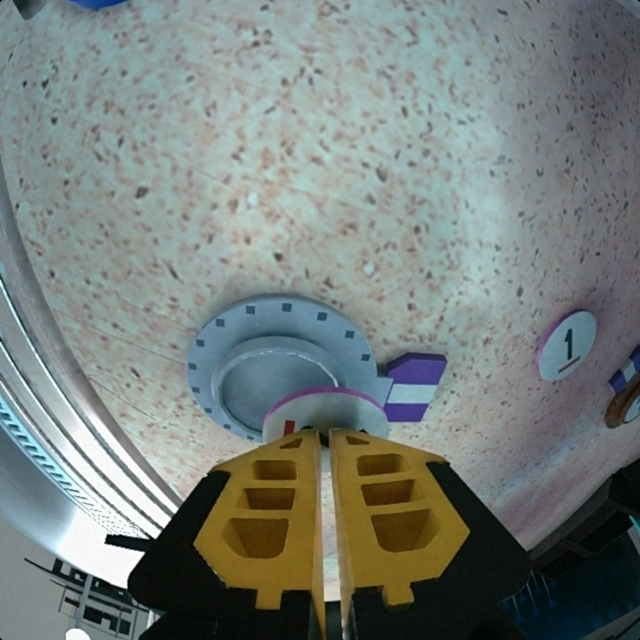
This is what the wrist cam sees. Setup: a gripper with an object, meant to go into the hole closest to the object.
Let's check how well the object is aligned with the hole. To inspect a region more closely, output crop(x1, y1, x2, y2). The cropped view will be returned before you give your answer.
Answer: crop(160, 270, 490, 600)
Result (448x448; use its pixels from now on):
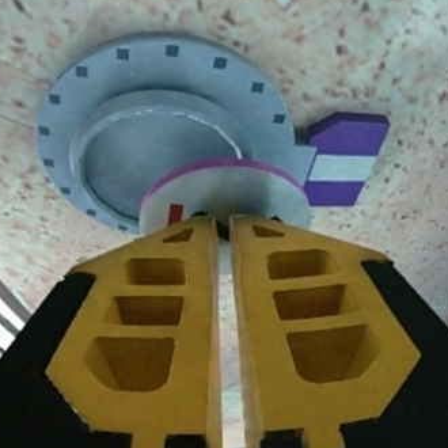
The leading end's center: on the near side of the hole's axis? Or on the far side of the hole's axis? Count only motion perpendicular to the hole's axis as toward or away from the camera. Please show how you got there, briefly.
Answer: Leading end at (225, 219), hole at (161, 178)
Gap along the axis ≈ 13.1 mm
Pushed straight in, it lands at (221, 180)
Its miss has a component of 2.3 px to the far side
Scale that way ≈ 2.72 px/mm
Offset = 2.3 / 2.72 = 0.8 mm
=> Far side
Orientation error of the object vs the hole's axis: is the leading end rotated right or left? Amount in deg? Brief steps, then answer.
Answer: Leading end at (225, 219)
10 mm back along its center line: (227, 252)
If it were straight, that would be at (228, 253)
The difference has a component of 0.7 px left
At about 4.53 px/mm, that's 0.7 / 4.53 = 0.2 mm
Its tail end leans asin(0.2 / 10) = 1° that way, so its leading end points right
=> Right, 1°
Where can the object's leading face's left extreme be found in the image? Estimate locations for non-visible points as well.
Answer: (140, 218)
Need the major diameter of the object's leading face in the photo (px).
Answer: 168 px
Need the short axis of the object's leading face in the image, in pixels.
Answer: 108 px
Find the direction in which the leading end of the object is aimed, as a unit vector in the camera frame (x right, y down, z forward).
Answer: [-0.04, -0.49, 0.87]
